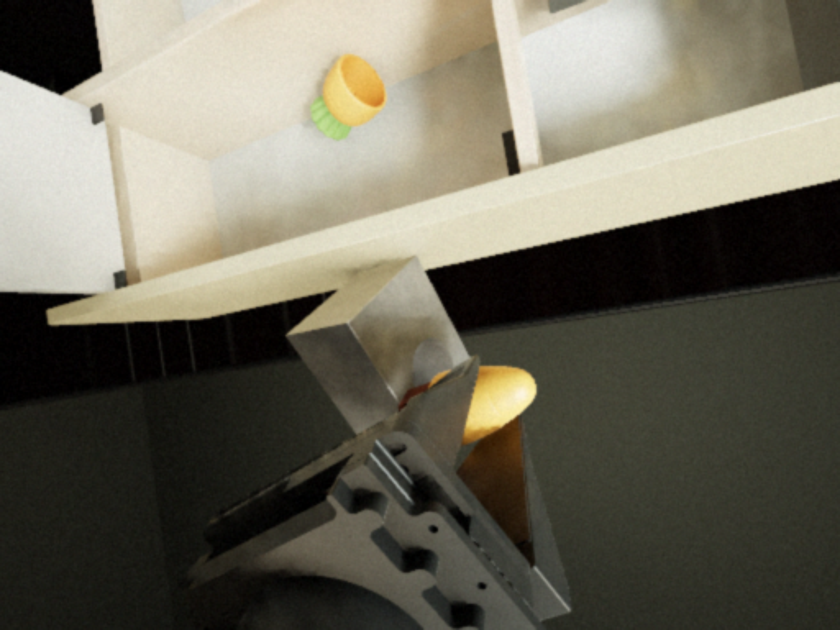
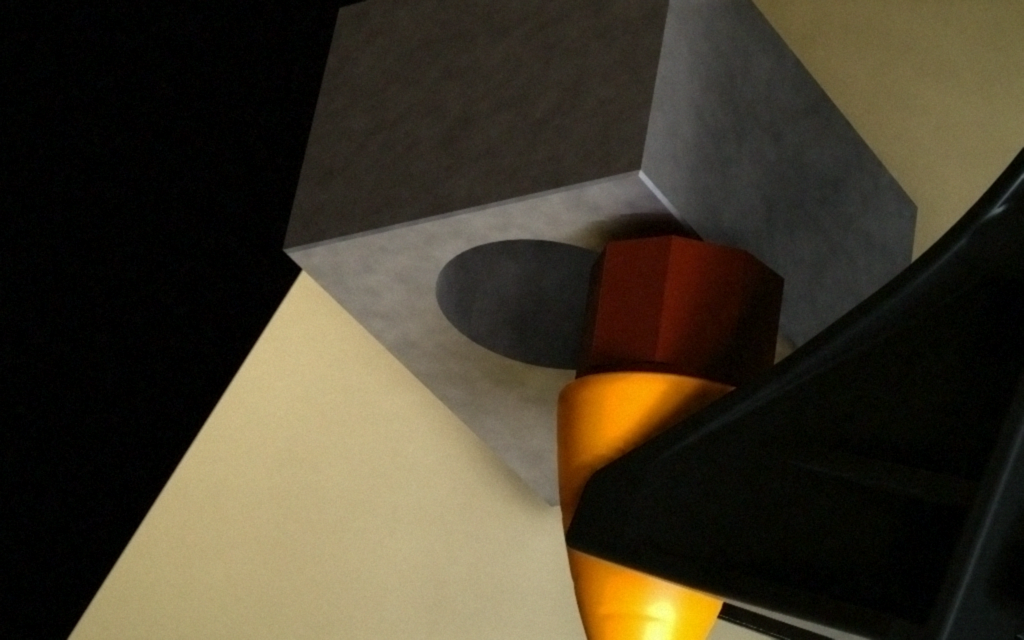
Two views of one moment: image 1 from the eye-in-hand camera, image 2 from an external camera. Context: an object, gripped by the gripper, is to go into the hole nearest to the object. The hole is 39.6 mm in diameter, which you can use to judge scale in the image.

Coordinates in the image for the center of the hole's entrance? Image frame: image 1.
(434, 371)
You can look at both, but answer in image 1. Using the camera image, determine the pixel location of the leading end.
(419, 417)
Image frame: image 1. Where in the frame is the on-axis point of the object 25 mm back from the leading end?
(454, 406)
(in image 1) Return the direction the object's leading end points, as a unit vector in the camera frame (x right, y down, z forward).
[-0.69, 0.38, 0.61]
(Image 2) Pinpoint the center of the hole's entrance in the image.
(550, 306)
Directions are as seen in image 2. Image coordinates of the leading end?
(687, 270)
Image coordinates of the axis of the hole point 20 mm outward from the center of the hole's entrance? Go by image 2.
(532, 406)
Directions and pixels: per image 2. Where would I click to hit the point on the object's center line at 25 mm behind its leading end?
(669, 416)
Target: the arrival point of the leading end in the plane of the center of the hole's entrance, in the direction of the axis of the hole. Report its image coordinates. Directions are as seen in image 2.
(690, 254)
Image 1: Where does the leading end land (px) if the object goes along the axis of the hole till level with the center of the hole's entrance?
(414, 417)
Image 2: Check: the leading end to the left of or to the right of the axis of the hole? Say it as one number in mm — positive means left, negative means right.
-21
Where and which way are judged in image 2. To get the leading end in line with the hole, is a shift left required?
yes
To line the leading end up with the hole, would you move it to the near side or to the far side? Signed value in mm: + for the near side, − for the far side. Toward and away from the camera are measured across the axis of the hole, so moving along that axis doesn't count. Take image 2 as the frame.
-23
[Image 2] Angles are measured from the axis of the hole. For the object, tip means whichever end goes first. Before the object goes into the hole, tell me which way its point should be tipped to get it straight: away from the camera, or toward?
Away
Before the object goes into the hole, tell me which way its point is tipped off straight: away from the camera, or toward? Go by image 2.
Toward
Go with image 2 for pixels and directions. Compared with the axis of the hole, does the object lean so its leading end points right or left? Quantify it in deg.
2.2 degrees left
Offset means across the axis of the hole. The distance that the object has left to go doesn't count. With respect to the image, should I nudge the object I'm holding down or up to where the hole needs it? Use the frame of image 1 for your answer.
up
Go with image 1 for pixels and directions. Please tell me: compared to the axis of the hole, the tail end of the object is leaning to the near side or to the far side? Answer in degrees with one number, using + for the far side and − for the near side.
-3.9
